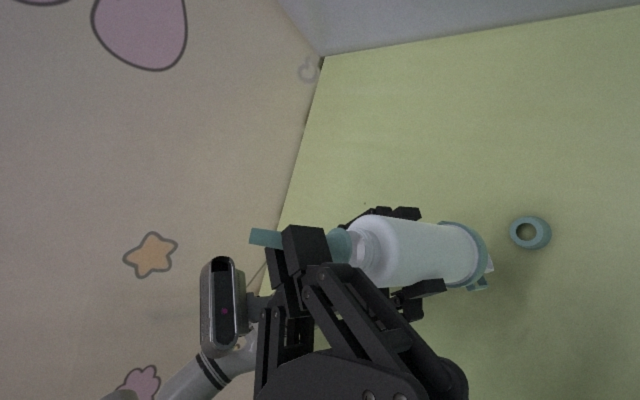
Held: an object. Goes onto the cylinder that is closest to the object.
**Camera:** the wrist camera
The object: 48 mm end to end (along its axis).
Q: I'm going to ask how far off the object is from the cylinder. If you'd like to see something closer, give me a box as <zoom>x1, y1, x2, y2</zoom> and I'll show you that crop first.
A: <zoom>220, 120, 440, 340</zoom>
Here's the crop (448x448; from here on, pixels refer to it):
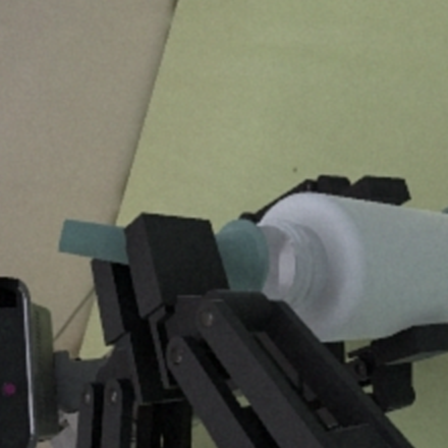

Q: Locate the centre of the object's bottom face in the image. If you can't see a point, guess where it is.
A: (238, 263)

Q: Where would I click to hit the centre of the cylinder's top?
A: (264, 264)

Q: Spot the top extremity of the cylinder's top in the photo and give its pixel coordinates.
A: (266, 220)

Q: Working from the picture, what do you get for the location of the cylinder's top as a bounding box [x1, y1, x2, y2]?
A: [234, 220, 298, 309]

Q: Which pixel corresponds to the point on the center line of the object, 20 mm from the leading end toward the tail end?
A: (170, 252)

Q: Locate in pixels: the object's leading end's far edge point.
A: (210, 262)

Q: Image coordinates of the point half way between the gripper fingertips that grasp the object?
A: (147, 228)

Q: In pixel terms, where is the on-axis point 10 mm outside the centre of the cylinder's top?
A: (238, 262)

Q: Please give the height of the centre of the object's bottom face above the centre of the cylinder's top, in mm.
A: 17.0

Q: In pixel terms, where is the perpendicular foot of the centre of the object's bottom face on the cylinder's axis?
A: (218, 261)

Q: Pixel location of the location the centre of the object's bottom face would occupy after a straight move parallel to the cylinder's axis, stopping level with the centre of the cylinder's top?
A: (285, 266)

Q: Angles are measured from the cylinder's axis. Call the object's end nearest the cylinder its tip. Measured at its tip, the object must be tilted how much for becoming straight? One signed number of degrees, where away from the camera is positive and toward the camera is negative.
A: +3°

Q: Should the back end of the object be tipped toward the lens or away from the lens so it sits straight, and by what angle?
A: Toward the lens, 3°

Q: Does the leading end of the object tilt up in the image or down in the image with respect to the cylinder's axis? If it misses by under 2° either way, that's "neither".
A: Down

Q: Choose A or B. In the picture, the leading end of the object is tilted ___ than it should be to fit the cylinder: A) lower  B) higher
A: A

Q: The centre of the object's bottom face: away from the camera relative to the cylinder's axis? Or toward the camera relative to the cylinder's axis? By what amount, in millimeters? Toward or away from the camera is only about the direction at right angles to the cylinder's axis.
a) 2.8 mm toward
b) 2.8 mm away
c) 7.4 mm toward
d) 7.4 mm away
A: c

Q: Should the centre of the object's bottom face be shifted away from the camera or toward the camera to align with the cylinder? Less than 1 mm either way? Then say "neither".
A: Away
